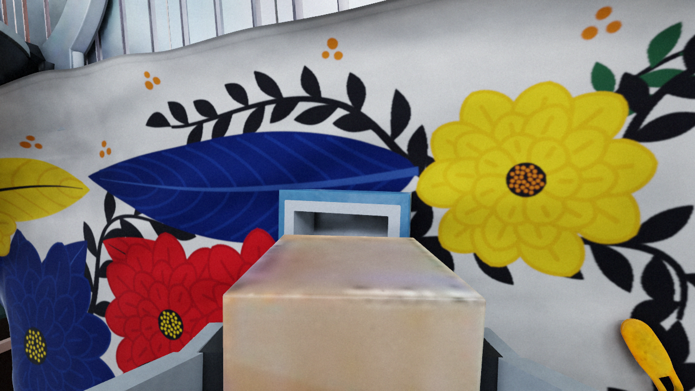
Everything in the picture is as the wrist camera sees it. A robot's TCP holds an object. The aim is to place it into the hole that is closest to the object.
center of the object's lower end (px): (347, 299)
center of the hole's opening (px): (337, 262)
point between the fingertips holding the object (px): (349, 344)
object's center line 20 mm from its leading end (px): (348, 324)
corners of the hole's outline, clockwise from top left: (293, 210), (388, 216), (384, 318), (292, 303)
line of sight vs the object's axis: 27 deg
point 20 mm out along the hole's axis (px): (326, 273)
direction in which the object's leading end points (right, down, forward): [-0.02, -0.07, 1.00]
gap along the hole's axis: 35.1 mm
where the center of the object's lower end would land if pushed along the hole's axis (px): (362, 273)
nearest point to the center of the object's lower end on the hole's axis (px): (315, 283)

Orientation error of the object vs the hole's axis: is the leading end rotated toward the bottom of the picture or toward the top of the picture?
up

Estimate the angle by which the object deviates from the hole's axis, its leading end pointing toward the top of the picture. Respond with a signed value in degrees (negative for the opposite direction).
2

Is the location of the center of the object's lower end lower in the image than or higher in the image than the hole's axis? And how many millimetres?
5.5 mm lower

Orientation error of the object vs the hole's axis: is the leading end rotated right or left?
left

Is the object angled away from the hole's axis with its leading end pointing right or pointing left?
left

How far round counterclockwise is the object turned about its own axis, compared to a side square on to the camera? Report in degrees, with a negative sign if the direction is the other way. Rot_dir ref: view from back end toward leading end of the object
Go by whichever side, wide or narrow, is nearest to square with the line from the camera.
-4
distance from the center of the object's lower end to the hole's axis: 16.6 mm
